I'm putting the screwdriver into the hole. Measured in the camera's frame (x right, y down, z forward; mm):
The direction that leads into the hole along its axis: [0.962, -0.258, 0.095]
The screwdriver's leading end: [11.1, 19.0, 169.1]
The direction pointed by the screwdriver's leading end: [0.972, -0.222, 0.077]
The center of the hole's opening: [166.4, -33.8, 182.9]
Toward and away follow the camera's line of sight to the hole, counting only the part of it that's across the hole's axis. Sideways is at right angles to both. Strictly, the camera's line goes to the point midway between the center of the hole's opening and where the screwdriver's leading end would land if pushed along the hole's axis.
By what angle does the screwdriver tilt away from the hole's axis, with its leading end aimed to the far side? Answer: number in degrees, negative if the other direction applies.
-1

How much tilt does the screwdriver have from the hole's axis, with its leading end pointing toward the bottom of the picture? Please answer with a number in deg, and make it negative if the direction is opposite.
2

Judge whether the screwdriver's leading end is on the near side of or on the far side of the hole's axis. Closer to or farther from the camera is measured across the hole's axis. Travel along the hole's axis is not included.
far side

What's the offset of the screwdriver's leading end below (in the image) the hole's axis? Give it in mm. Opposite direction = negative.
11
